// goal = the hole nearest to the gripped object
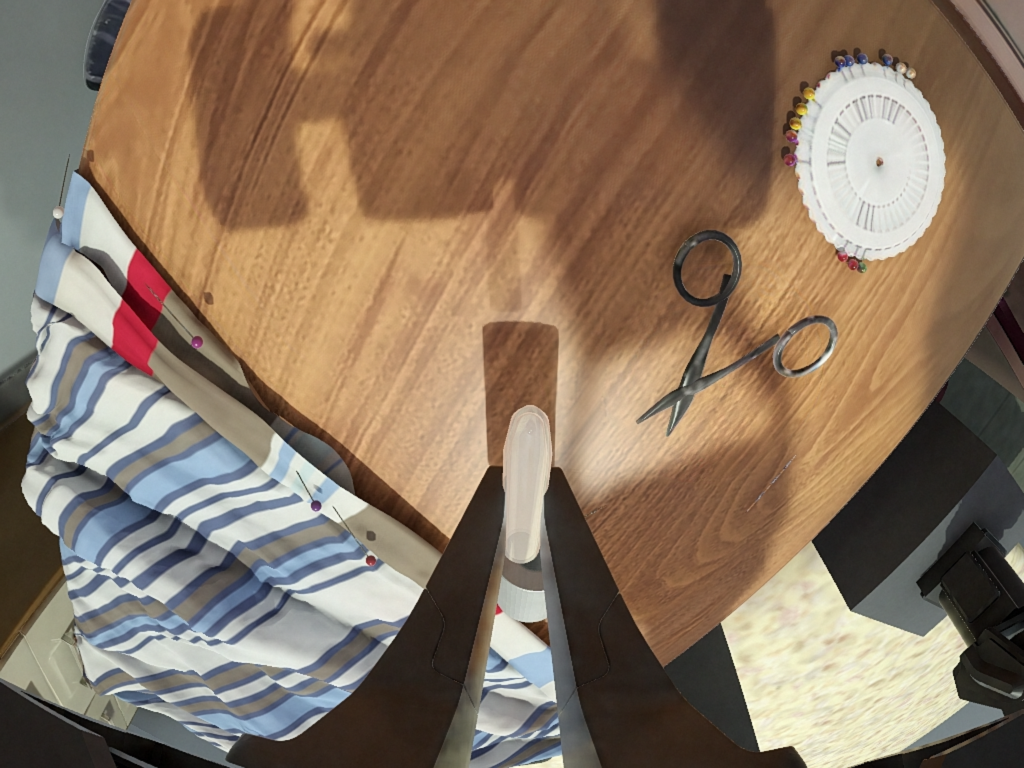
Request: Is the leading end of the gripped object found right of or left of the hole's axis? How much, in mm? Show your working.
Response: Leading end at (520, 545), hole at (536, 549)
Gap along the axis ≈ 5.3 mm
Pushed straight in, it lands at (520, 551)
Its miss has a component of 15.6 px left
Scale that way ≈ 3.44 px/mm
Offset = 15.6 / 3.44 = 4.5 mm
So: Left, 4.5 mm

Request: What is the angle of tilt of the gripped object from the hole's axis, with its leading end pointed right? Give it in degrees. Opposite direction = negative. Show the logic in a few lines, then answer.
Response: Leading end at (520, 545)
50 mm back along its center line: (527, 463)
If it were straight, that would be at (528, 460)
The difference has a component of 1.4 px left
At about 5.14 px/mm, that's 1.4 / 5.14 = 0.3 mm
Its tail end leans asin(0.3 / 50) = 0° that way
So: 0

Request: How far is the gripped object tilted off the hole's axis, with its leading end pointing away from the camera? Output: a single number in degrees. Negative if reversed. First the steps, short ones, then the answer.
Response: Leading end at (520, 545)
50 mm back along its center line: (527, 463)
If it were straight, that would be at (528, 460)
The difference has a component of 3.6 px towards the camera
At about 4.48 px/mm, that's 3.6 / 4.48 = 0.8 mm
Its tail end leans asin(0.8 / 50) = 1° that way, so its leading end points away from the camera
So: 1

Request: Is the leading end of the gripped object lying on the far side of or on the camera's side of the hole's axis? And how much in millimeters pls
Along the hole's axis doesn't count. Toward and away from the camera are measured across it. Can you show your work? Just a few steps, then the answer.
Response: Leading end at (520, 545), hole at (536, 549)
Gap along the axis ≈ 5.3 mm
Pushed straight in, it lands at (520, 551)
Its miss has a component of 4.5 px towards the camera
Scale that way ≈ 3.2 px/mm
Offset = 4.5 / 3.2 = 1.4 mm
So: Camera's side, 1.4 mm

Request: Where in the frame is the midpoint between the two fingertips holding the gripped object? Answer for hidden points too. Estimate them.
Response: (521, 478)

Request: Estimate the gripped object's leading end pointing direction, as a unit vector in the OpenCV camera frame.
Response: [-0.01, 0.60, 0.80]

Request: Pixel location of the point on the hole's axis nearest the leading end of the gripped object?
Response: (537, 543)
